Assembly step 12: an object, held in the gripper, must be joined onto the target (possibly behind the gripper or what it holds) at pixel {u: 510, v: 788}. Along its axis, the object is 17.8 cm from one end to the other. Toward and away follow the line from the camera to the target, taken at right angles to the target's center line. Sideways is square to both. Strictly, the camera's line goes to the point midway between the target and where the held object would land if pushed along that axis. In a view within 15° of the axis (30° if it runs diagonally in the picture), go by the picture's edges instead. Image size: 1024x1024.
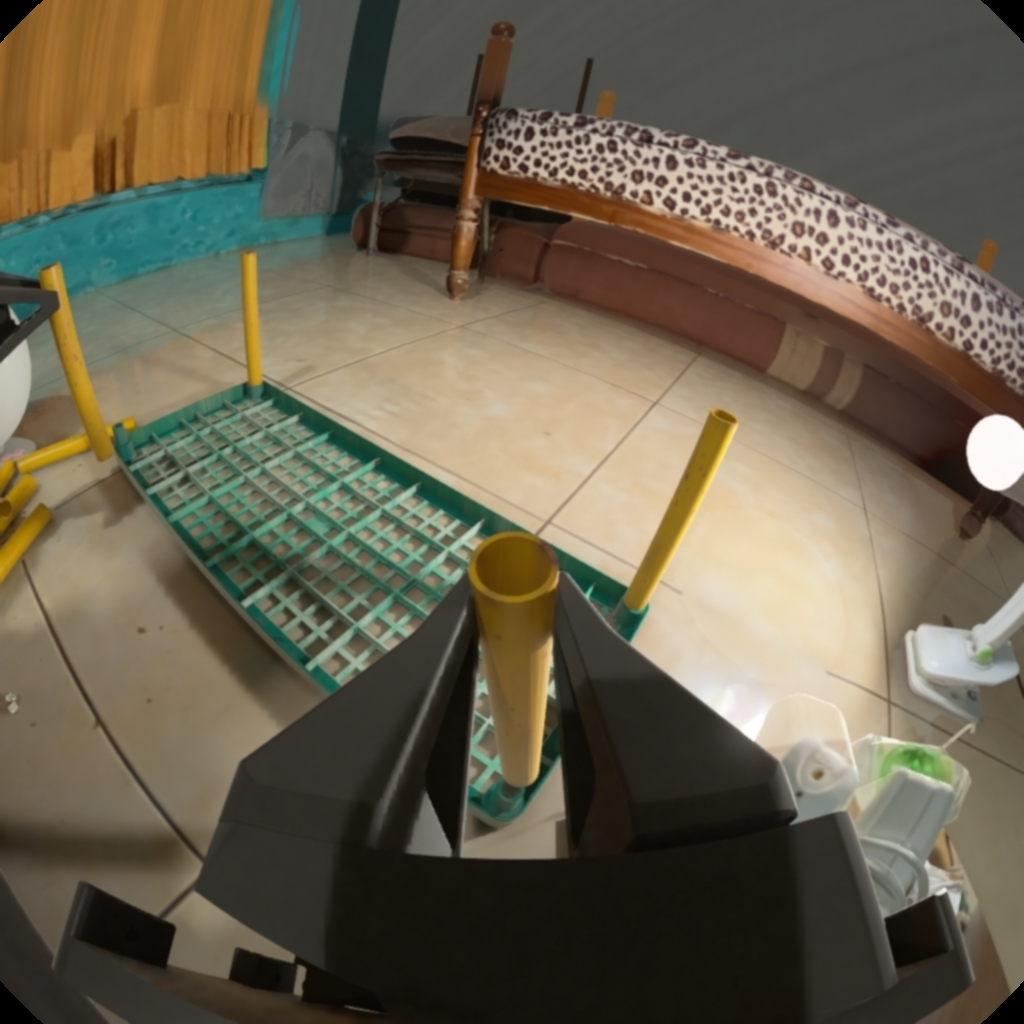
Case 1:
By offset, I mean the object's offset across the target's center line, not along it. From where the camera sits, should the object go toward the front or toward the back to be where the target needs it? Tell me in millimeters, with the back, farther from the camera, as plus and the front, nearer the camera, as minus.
-8.0 mm
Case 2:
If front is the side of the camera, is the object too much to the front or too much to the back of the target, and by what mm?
Too much to the back, 8.0 mm.
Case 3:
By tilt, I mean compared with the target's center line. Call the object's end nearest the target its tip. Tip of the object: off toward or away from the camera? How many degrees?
Away, 10°
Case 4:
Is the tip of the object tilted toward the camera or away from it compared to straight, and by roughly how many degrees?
Away from the camera, 10°
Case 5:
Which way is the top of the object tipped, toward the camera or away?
toward
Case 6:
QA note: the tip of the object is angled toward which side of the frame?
Right
